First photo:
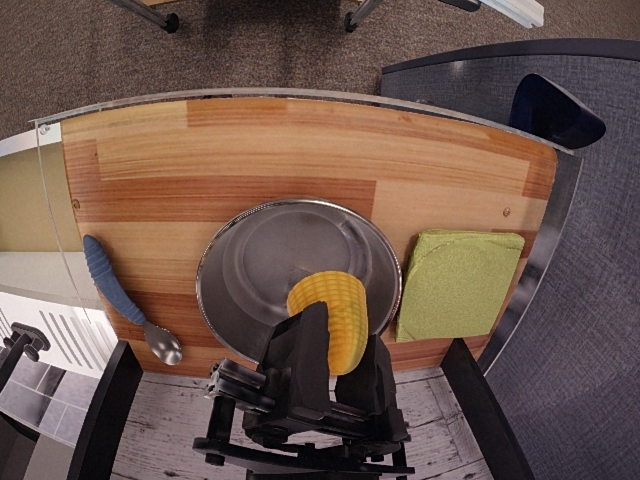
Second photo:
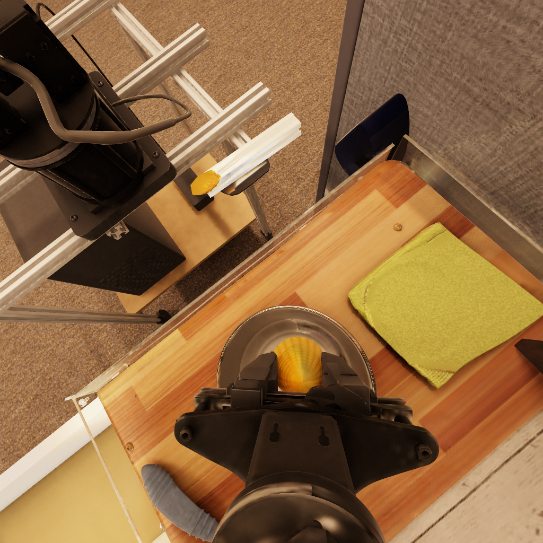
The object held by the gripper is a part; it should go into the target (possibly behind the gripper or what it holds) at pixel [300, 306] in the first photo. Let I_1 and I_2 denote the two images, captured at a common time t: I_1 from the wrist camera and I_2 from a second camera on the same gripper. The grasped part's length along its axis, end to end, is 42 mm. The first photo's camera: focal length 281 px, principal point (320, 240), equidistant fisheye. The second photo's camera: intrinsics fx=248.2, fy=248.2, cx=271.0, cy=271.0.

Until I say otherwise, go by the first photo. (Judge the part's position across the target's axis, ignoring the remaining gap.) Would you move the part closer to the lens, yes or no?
No

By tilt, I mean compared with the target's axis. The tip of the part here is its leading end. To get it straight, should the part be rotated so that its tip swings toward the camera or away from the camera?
Away from the camera

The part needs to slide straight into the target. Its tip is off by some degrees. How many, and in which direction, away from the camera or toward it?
6 degrees, toward the camera.

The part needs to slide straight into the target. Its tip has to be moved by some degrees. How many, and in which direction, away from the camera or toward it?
6 degrees, away from the camera.

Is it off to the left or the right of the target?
right
